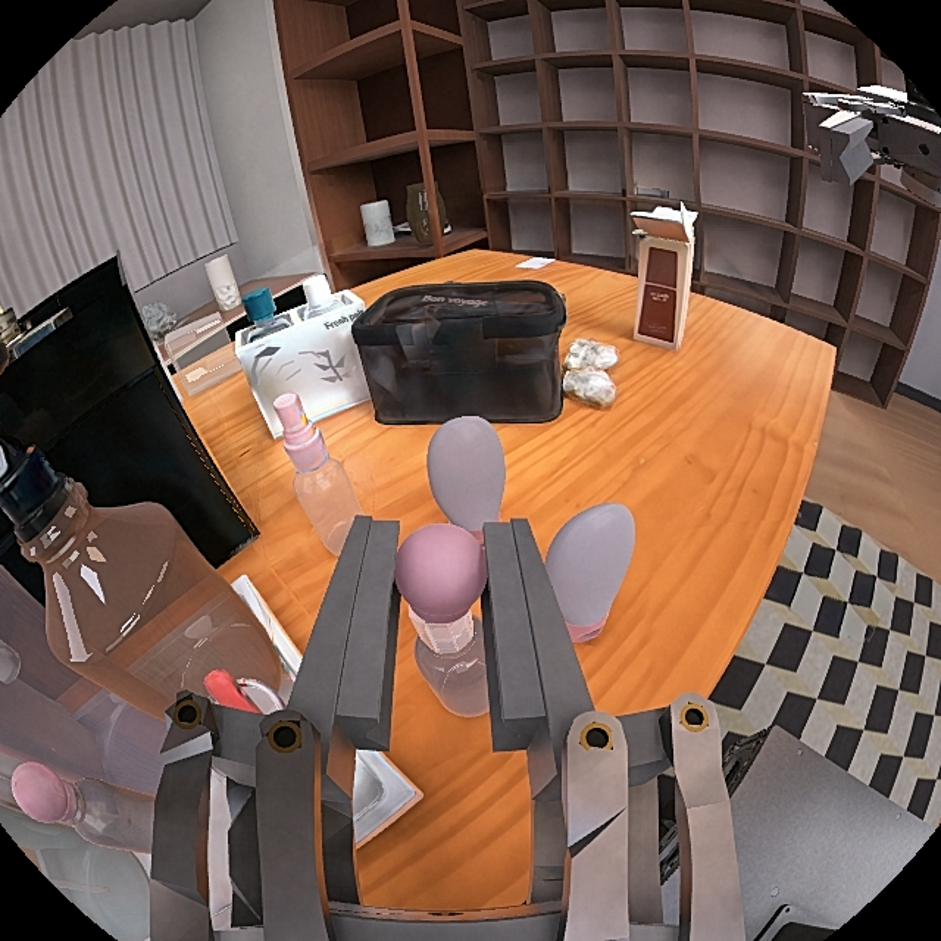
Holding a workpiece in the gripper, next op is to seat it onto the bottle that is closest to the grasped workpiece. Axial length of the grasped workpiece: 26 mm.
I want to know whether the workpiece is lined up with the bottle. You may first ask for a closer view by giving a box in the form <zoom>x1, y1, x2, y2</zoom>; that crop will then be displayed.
<zoom>380, 520, 530, 670</zoom>
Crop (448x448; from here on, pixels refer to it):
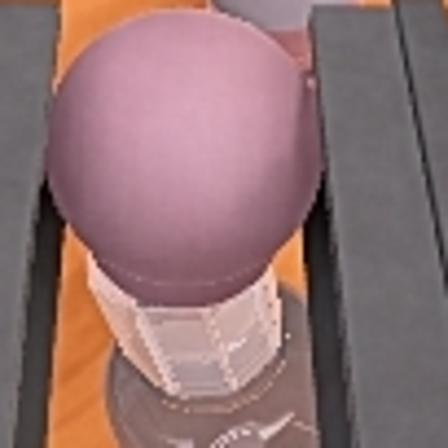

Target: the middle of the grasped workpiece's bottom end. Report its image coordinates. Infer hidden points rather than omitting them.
(182, 226)

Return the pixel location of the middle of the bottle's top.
(171, 240)

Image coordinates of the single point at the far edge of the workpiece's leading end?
(156, 152)

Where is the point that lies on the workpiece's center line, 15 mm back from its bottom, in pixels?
(184, 134)

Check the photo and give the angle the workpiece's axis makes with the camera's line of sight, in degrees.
34°

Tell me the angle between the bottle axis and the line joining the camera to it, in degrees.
31°

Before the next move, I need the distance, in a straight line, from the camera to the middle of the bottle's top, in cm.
12.4 cm

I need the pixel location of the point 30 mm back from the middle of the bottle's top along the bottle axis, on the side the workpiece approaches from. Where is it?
(107, 61)

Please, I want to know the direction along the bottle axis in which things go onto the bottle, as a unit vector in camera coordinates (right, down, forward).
[0.11, 0.73, 0.67]

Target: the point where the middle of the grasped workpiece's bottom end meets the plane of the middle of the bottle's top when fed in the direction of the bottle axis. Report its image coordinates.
(187, 239)

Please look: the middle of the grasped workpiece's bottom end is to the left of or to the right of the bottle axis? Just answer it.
Right

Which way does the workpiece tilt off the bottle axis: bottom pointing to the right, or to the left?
Left

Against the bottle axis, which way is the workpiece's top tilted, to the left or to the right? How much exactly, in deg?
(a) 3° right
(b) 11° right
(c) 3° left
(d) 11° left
b
